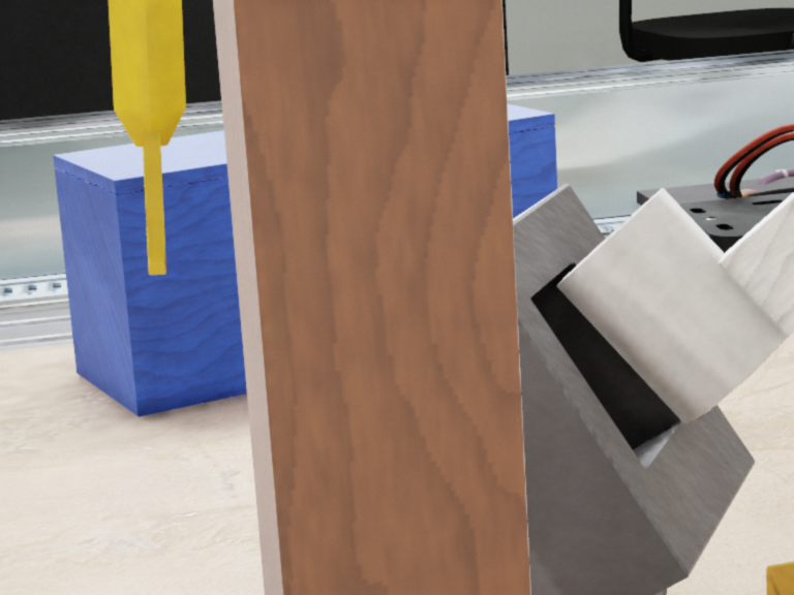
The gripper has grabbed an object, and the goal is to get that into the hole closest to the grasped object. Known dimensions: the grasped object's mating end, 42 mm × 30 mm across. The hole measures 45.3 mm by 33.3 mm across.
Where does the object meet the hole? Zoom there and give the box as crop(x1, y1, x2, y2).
crop(344, 145, 794, 595)
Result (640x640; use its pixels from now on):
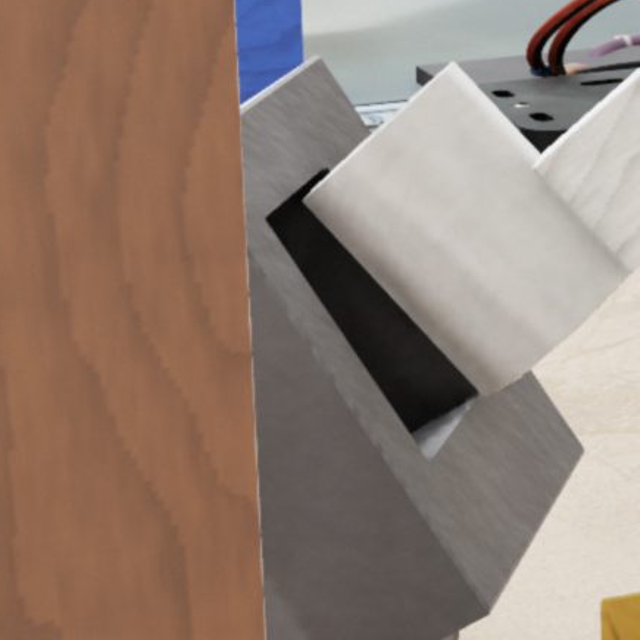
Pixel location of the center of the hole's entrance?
(375, 309)
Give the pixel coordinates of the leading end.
(399, 289)
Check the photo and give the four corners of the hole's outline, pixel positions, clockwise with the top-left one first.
(264, 218), (326, 165), (479, 393), (429, 462)
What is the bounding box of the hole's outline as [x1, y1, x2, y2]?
[264, 165, 479, 462]
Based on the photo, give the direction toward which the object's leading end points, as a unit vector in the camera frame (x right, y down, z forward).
[-0.68, 0.65, 0.35]
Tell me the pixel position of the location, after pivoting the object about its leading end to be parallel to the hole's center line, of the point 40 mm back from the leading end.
(610, 162)
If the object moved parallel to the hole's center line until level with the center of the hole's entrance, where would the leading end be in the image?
(373, 305)
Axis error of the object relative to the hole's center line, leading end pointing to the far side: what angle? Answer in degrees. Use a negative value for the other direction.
-5.2
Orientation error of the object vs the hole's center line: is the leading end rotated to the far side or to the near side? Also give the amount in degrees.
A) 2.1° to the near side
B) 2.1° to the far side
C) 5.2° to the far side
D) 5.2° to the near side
D
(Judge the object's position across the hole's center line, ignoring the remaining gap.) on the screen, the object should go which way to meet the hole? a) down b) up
a
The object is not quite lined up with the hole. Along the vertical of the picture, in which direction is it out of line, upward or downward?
Upward
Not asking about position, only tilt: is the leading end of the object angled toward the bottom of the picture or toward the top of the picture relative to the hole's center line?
Down
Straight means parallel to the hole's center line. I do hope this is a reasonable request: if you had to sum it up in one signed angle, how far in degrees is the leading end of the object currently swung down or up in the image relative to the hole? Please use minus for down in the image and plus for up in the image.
-9.7°
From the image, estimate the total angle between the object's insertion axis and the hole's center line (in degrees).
11.0°
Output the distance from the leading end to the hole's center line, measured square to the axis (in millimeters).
0.7 mm
